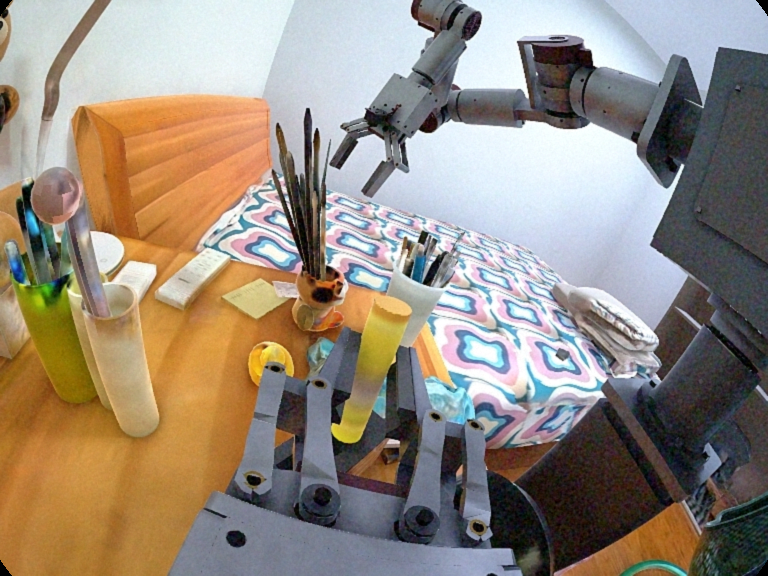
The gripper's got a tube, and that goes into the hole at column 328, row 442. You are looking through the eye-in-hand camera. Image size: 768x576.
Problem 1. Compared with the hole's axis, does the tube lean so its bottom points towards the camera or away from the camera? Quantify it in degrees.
Towards, 7°
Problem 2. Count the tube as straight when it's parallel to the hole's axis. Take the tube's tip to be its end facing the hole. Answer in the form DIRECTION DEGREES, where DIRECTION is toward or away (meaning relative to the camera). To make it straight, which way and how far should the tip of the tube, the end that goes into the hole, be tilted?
away 7
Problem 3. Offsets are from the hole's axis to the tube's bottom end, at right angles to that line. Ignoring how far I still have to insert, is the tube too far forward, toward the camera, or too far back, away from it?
It's too far back.
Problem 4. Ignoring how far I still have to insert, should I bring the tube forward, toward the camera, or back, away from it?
I should bring it forward.
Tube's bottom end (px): [346, 431]
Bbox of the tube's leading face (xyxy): [331, 420, 361, 443]
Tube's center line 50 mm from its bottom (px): [366, 379]
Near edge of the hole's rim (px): [322, 454]
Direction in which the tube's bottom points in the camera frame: [-0.31, 0.89, 0.34]
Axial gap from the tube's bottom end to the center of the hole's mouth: 9.1 mm
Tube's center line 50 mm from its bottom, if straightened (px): [366, 387]
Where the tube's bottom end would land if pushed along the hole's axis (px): [343, 438]
